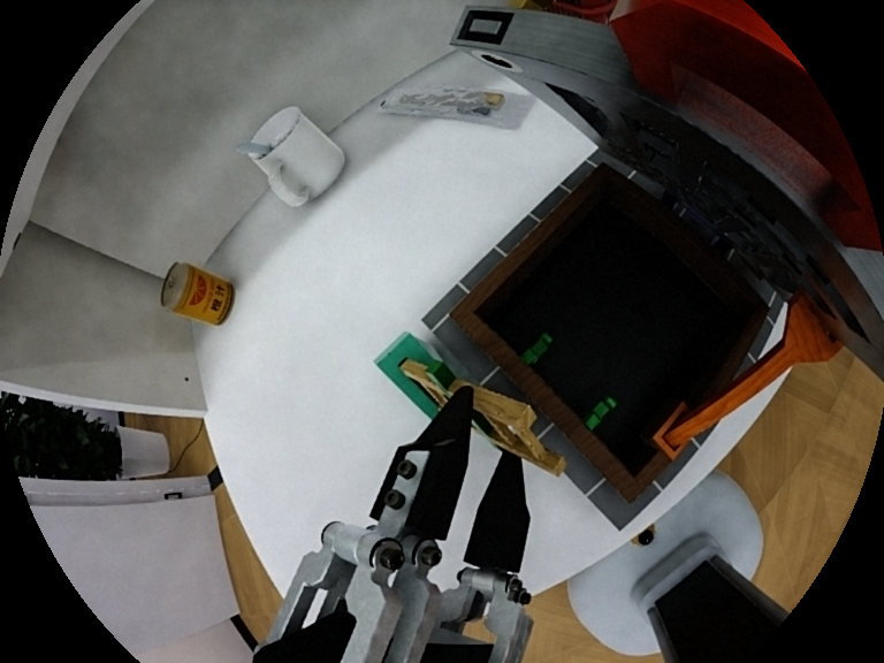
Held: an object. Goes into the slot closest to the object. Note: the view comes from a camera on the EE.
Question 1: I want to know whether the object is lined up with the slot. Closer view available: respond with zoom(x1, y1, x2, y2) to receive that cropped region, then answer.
zoom(340, 300, 620, 580)
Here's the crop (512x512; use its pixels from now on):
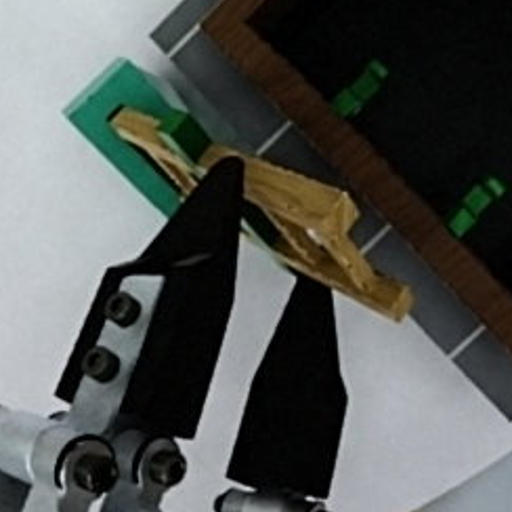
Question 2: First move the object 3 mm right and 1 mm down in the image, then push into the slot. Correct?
No. Tilt the object's rear end 10.9° left and 2.1° up in the image, pivoting on its leading end. Then make that move, and push it straight in.
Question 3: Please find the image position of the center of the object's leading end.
(157, 159)
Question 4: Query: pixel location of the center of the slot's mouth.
(156, 155)
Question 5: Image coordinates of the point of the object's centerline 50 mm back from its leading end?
(254, 208)
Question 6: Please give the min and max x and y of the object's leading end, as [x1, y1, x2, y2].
[108, 106, 201, 207]
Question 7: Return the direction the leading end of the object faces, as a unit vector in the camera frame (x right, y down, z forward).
[-0.52, -0.09, 0.85]
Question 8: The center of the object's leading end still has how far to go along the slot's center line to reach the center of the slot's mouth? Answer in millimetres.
10 mm
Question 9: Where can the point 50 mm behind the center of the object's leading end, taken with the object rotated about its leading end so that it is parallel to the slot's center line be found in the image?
(221, 207)
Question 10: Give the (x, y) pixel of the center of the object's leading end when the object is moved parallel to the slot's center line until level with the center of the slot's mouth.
(148, 152)
